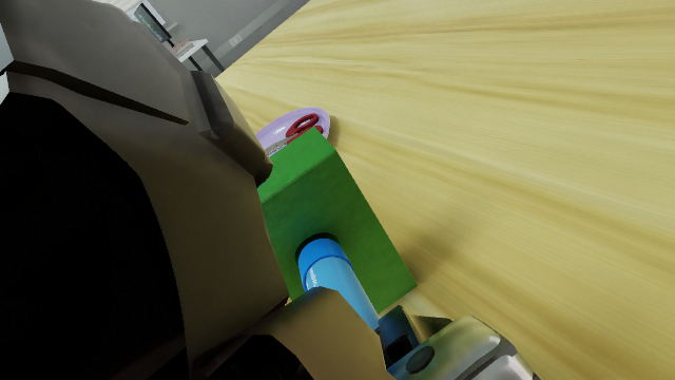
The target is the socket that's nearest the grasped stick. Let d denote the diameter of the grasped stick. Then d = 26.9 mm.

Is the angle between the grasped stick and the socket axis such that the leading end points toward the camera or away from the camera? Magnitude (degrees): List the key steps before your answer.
If it were straight, the grasped stick would be seen about 48° from end-on
It's seen about 30° from end-on
Its back end leans 48 - 30 = 18° toward the camera, so its leading end points away from the camera
Final answer: Away, 18°
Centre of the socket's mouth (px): (317, 251)
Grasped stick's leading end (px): (321, 259)
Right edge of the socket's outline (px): (339, 240)
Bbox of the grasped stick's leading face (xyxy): [298, 238, 343, 280]
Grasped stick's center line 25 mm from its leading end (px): (330, 283)
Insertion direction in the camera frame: [-0.37, -0.50, 0.78]
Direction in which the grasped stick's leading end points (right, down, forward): [-0.24, -0.25, 0.94]
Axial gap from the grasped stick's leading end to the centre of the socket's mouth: 7.3 mm
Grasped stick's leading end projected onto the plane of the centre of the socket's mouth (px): (317, 251)
